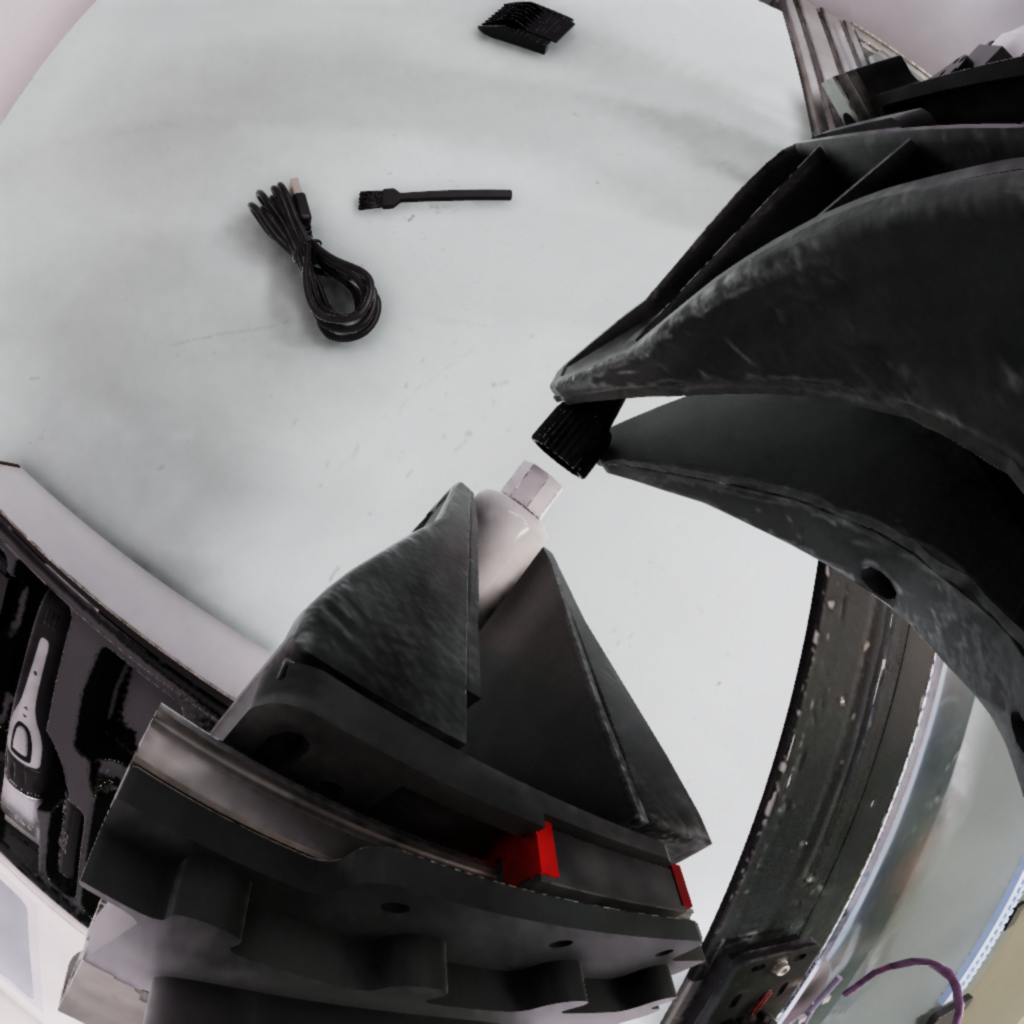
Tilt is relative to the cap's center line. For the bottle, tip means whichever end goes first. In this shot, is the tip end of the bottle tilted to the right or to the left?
It's tilted to the left.

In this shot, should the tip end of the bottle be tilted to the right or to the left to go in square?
It should be tilted to the right.

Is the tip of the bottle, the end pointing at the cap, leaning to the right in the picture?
No

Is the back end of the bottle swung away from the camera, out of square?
No

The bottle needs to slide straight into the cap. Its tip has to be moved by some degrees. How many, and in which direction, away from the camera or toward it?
7 degrees, toward the camera.

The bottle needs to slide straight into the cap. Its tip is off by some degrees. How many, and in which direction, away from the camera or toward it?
7 degrees, away from the camera.
